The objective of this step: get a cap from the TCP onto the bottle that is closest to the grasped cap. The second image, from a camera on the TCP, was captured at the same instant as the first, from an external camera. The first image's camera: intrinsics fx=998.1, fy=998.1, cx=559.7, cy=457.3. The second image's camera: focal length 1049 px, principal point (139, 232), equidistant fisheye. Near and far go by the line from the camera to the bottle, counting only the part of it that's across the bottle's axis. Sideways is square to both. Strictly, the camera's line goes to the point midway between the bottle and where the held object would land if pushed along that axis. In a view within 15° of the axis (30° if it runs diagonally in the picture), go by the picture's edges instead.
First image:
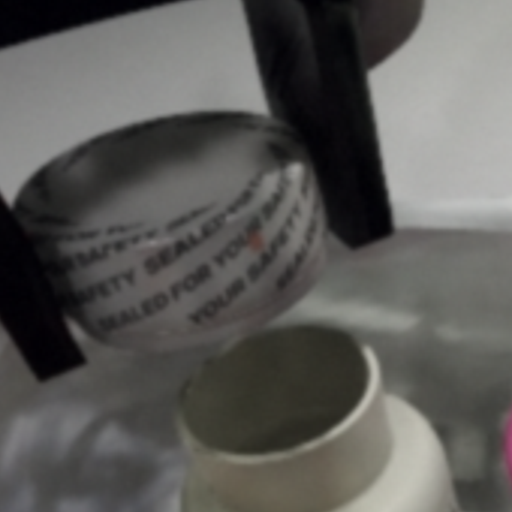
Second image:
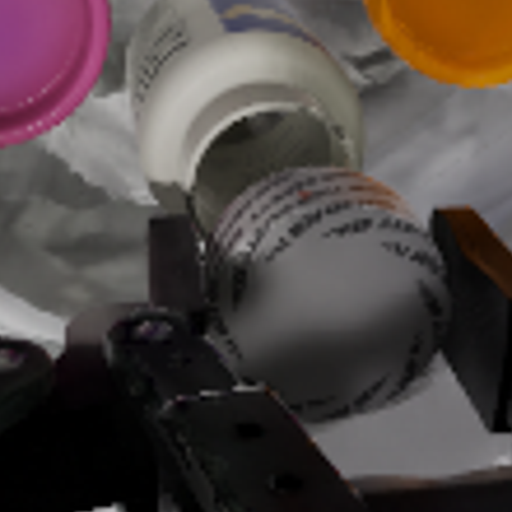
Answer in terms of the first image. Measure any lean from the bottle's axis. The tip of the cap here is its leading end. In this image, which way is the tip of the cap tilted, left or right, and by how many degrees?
Left, 1.6 degrees
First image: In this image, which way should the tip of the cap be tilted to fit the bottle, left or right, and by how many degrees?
Right, 1.6 degrees
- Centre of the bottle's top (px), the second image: (274, 188)
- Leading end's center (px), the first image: (202, 278)
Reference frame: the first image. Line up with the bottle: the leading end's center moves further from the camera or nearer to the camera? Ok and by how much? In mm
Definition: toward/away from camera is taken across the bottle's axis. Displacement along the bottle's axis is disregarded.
5.4 mm nearer
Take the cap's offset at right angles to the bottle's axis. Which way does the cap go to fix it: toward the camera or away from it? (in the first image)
Toward the camera, 5.4 mm.
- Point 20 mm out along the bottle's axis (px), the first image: (234, 284)
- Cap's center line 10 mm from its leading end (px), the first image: (179, 218)
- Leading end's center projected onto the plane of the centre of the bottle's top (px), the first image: (244, 377)
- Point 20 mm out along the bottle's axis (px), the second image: (296, 236)
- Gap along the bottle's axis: 19.3 mm
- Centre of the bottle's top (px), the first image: (276, 387)
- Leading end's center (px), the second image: (310, 266)
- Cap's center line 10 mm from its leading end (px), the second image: (321, 296)
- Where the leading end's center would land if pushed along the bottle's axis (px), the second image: (288, 218)
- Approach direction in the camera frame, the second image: [-0.06, -0.43, 0.90]
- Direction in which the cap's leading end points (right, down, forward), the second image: [-0.03, -0.45, 0.89]
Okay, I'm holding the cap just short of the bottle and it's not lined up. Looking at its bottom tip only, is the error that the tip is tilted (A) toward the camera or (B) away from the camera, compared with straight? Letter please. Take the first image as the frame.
A
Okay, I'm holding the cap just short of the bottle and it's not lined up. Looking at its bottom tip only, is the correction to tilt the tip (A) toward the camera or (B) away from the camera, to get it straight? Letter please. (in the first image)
B
